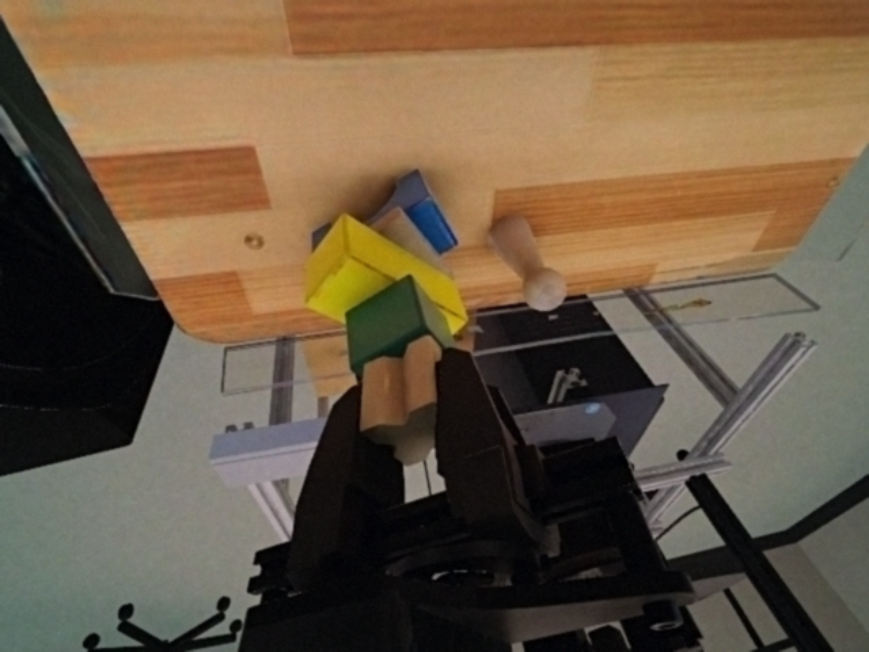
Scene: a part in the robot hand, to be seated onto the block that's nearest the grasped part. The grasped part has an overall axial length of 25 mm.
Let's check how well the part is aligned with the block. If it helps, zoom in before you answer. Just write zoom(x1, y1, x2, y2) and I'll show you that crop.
zoom(300, 270, 510, 480)
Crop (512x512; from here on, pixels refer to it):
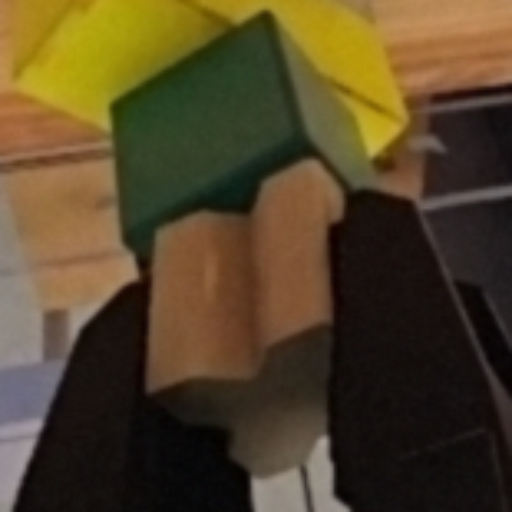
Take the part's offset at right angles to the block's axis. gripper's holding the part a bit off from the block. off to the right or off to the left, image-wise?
to the right
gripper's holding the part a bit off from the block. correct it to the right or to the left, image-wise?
to the left
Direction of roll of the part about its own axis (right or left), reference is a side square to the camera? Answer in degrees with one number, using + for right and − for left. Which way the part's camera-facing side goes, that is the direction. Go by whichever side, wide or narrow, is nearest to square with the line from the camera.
-31
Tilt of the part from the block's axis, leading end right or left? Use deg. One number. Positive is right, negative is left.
8
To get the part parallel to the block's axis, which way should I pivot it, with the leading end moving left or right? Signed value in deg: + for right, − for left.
-8
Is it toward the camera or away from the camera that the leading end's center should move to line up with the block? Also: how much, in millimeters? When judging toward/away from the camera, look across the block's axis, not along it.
away, 3.8 mm
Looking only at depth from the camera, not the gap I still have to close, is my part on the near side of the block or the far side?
It's on the near side.
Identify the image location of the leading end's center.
(282, 245)
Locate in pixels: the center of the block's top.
(267, 248)
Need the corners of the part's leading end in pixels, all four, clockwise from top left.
(151, 230), (313, 154), (405, 260), (255, 323)
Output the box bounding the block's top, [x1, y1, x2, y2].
[116, 138, 404, 341]
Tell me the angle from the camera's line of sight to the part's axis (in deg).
50 degrees
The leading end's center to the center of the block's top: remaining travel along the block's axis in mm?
3.3 mm
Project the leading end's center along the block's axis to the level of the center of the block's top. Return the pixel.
(278, 227)
